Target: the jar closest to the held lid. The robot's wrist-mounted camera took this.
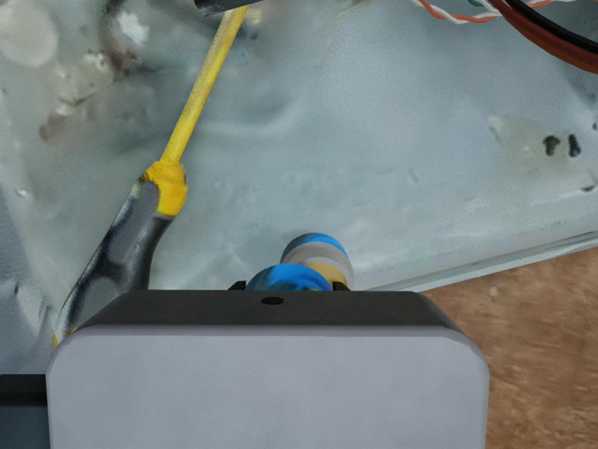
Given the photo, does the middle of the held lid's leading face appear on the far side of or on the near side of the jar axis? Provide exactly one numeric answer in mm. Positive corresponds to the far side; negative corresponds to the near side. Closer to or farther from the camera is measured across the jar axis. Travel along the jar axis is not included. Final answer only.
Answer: +0.4
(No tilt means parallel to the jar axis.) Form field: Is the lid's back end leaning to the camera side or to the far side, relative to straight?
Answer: The back end leans 12.1° to the far side.
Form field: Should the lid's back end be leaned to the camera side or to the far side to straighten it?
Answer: The back end should be leaned 12.1° to the camera side.
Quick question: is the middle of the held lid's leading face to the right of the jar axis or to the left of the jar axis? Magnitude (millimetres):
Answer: Left, 11.0 mm
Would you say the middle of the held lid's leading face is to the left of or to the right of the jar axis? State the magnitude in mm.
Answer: Left, 11.0 mm
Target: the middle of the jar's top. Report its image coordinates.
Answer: (317, 291)
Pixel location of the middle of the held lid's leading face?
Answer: (288, 304)
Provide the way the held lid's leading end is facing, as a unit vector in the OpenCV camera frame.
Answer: [-0.02, -0.37, 0.93]
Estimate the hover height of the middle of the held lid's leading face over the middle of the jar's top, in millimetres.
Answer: 11.6 mm
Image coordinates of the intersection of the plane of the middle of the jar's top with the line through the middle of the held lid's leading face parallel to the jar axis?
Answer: (289, 294)
